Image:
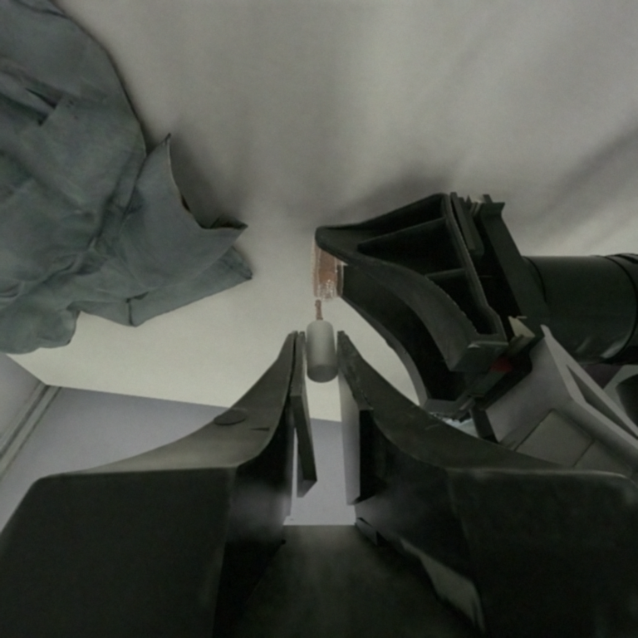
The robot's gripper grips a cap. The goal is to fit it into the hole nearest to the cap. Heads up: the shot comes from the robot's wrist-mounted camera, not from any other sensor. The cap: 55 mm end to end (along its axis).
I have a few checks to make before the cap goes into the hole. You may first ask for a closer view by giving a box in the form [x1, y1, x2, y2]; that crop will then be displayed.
[270, 270, 370, 370]
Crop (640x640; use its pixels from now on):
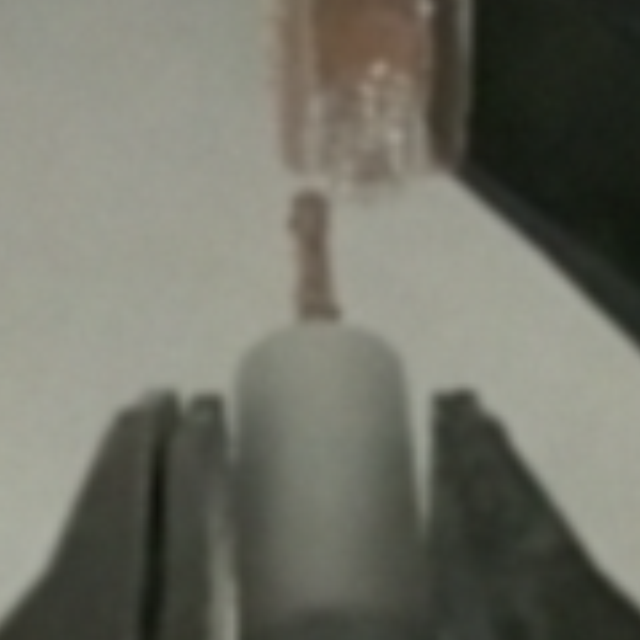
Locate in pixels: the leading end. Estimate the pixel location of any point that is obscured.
(308, 200)
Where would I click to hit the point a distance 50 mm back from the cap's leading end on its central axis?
(332, 626)
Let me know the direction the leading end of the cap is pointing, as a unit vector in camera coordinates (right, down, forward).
[-0.04, -0.68, 0.74]
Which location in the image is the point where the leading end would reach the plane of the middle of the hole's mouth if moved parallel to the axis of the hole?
(309, 181)
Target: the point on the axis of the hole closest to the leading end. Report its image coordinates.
(364, 200)
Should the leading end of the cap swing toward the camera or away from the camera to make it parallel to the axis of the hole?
Toward
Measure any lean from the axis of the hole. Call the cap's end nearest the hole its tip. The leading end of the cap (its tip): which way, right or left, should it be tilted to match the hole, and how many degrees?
Right, 4.6°
